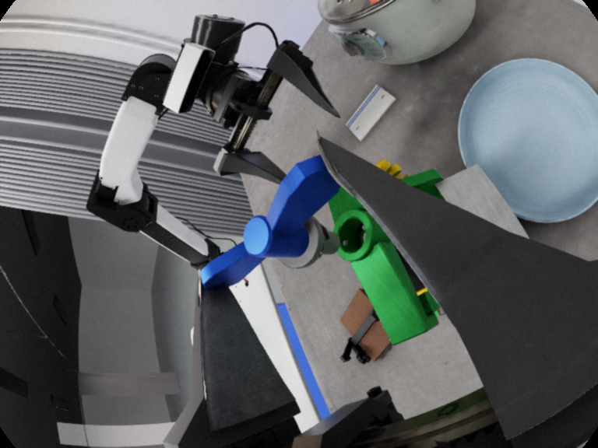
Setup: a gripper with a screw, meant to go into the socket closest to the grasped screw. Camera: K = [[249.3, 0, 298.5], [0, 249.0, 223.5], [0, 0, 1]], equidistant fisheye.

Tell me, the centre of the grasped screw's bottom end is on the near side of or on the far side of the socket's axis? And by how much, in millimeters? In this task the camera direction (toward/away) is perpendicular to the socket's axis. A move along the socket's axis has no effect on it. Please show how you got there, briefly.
Leading end at [331, 243], socket at [350, 234]
Gap along the axis ≈ 17.0 mm
Pushed straight in, it lands at [352, 245]
Its miss has a component of 2.7 px to the near side
Scale that way ≈ 1.35 px/mm
Offset = 2.7 / 1.35 = 2.0 mm
So: 2.0 mm to the near side
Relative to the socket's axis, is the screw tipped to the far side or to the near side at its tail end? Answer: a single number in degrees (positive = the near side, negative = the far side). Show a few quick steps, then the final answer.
If it were straight, the screw would be seen about 45° from end-on
It's seen about 30° from end-on
Its tail end leans 45 - 30 = 15° to the near side, so its leading end points to the far side
So: +15
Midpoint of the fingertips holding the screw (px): [256, 218]
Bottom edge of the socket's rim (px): [348, 252]
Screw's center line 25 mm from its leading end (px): [302, 240]
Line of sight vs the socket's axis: 40°
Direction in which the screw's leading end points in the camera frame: [0.61, 0.11, 0.78]
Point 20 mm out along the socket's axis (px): [325, 231]
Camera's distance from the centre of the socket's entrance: 14.3 cm
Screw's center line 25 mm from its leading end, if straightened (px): [292, 239]
